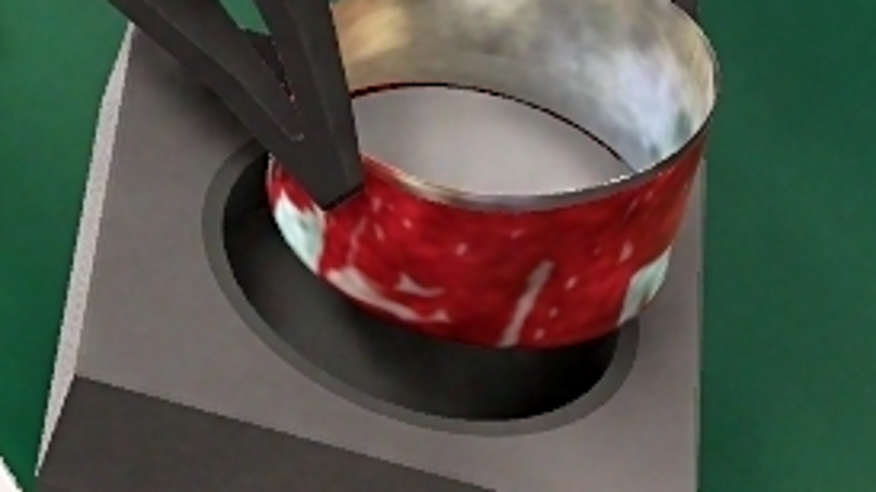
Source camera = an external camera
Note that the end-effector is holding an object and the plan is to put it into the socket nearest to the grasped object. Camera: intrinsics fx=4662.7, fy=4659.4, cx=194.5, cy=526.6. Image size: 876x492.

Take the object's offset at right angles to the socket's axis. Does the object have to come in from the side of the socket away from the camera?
Yes
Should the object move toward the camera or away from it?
toward
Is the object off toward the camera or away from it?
away
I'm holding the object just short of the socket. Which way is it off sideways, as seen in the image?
Right.
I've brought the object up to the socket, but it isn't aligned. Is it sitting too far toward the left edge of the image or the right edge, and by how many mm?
The right edge, 4.1 mm
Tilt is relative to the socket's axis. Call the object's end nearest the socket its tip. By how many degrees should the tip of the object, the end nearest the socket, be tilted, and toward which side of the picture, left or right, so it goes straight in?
6° to the left
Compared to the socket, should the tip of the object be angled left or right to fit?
Left.
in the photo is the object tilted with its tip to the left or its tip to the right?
right
